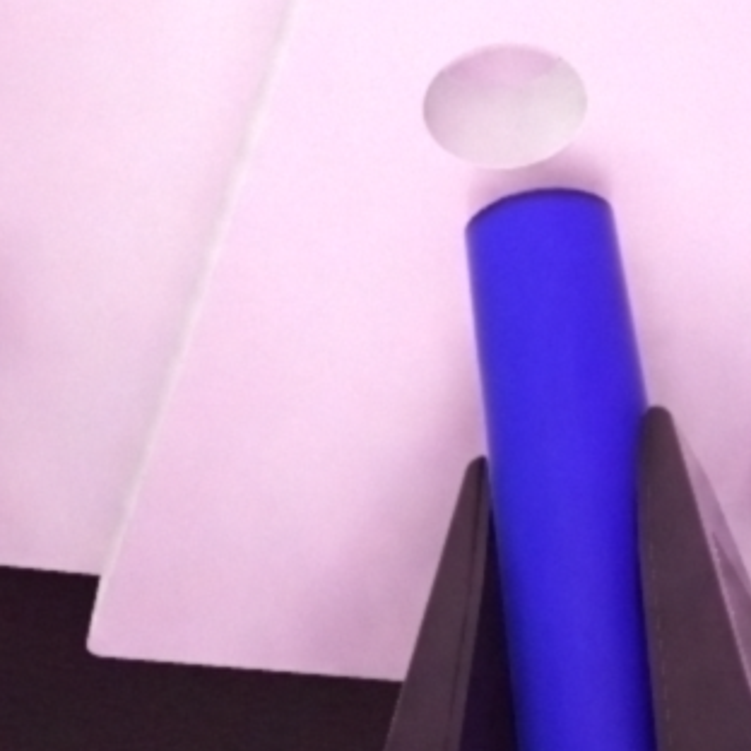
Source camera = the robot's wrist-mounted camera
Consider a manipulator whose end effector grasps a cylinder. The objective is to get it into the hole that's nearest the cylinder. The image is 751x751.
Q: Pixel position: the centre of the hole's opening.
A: (505, 109)
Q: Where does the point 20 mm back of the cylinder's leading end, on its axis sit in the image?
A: (567, 415)
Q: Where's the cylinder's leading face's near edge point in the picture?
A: (536, 185)
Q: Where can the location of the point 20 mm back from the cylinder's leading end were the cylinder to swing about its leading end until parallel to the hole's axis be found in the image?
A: (557, 386)
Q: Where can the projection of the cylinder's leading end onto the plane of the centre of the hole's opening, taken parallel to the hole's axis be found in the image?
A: (531, 154)
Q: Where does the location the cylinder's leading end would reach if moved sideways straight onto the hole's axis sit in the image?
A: (511, 176)
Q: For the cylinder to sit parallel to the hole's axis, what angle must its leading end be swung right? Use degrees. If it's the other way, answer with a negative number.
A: 2
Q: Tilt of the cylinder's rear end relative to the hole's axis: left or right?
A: right
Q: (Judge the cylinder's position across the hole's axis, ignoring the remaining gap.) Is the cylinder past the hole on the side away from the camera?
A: Yes
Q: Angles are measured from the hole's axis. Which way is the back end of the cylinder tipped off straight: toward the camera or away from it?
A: The back end is tipped away from the camera.
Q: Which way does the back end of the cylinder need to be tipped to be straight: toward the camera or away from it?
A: The back end needs to be tipped toward the camera.
